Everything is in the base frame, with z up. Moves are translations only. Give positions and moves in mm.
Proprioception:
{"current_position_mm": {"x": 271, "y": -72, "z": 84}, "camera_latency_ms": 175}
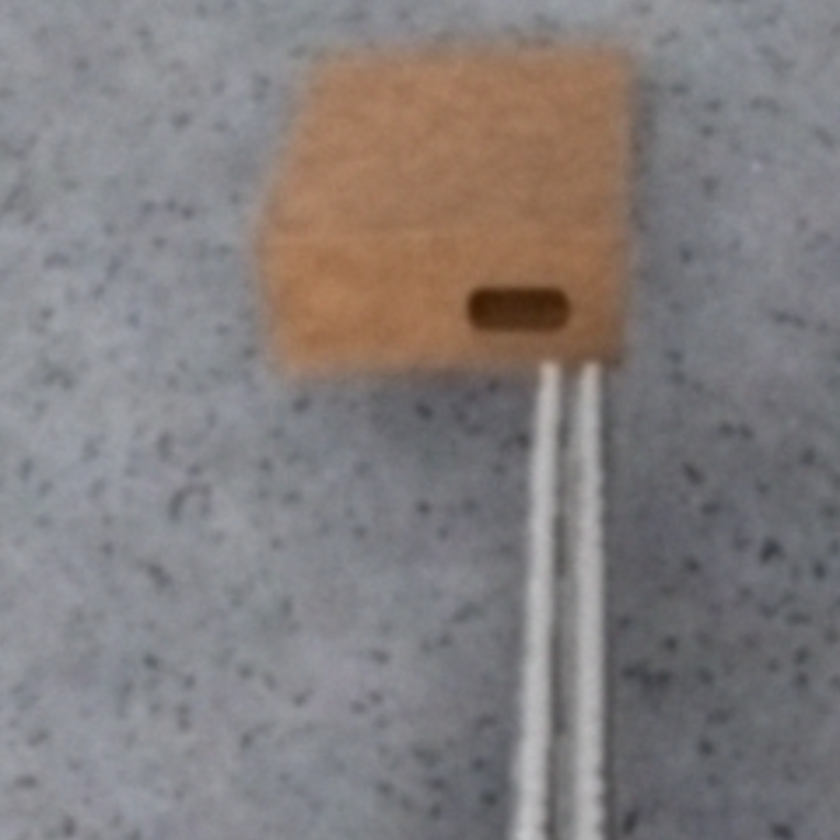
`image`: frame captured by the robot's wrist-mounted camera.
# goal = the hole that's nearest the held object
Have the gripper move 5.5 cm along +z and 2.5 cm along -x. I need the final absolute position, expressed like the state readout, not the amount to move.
{"x": 246, "y": -72, "z": 139}
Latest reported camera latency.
175 ms
